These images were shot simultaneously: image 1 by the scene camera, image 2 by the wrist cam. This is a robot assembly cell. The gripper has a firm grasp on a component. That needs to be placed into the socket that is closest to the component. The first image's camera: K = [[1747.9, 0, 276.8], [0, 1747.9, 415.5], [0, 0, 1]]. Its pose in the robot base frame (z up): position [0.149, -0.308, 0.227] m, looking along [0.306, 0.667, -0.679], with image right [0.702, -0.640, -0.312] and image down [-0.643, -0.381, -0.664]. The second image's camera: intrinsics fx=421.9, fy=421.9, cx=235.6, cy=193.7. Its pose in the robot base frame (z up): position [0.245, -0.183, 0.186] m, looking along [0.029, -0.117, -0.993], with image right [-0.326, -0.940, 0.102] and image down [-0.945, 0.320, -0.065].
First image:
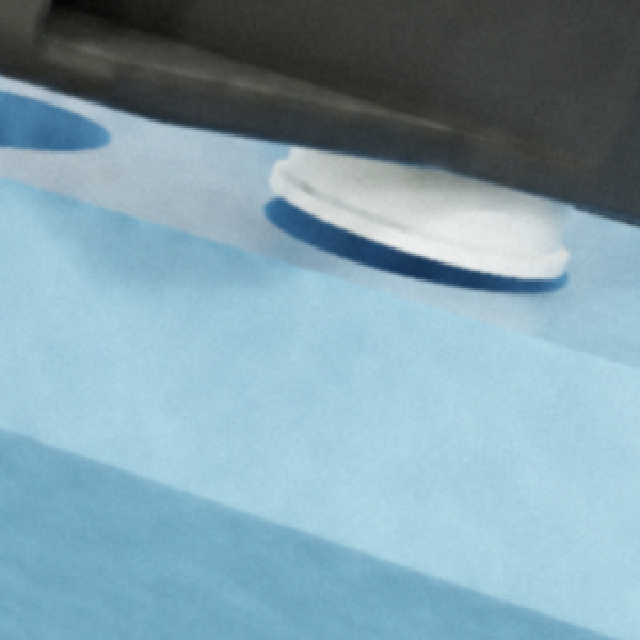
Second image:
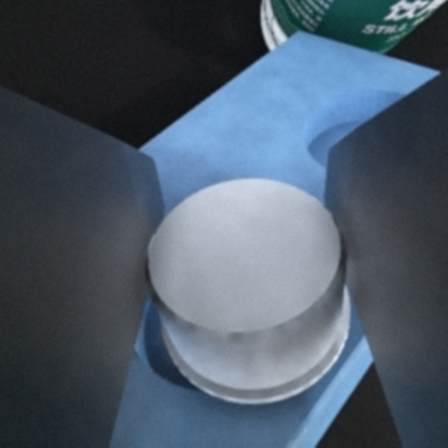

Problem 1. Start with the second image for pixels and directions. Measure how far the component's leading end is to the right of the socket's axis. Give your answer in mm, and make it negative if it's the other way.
6.0

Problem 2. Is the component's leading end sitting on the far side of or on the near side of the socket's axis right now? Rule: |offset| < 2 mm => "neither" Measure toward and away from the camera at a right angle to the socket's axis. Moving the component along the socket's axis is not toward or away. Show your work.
The second image: leading end at (254, 306), socket at (216, 295)
The first image: leading end at (416, 224), socket at (416, 241)
Let g be the gap along the axis, d the offset away from the second image's camera, and s the offset to the right in the second image
s ≈ 6.0 mm
In the second image it looks -4.1 mm out along the axis: 0.5 g + 0.87 d - 0.06 s = -4.1
In the first image it looks 1.7 mm out along the axis: 0.98 g + 0.15 d - 0.15 s = 1.7
Solving: g = 3.6 mm, d = -6.4 mm
Final answer: near side

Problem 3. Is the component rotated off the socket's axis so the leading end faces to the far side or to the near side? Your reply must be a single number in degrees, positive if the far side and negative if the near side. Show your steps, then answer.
Leading end at (254, 306)
10 mm back along its center line: (247, 272)
If it were straight, that would be at (247, 276)
The difference has a component of 3.9 px to the far side
At about 5.58 px/mm, that's 3.9 / 5.58 = 0.7 mm
Its rear end leans asin(0.7 / 10) = 4° that way, so its leading end points to the near side
Final answer: -4

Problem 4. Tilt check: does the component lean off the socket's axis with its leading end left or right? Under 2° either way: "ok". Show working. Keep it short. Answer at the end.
Leading end at (254, 306)
10 mm back along its center line: (247, 272)
If it were straight, that would be at (247, 276)
The difference has a component of 1.5 px right
At about 6.39 px/mm, that's 1.5 / 6.39 = 0.2 mm
Its rear end leans asin(0.2 / 10) = 1° that way, so its leading end points left
Final answer: ok
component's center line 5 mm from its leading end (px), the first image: (431, 178)
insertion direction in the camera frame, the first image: [-0.21, 0.92, 0.32]
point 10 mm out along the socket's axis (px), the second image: (206, 267)
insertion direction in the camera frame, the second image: [0.13, 0.66, 0.74]
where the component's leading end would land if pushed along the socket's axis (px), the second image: (256, 315)
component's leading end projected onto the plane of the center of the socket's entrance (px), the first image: (408, 257)
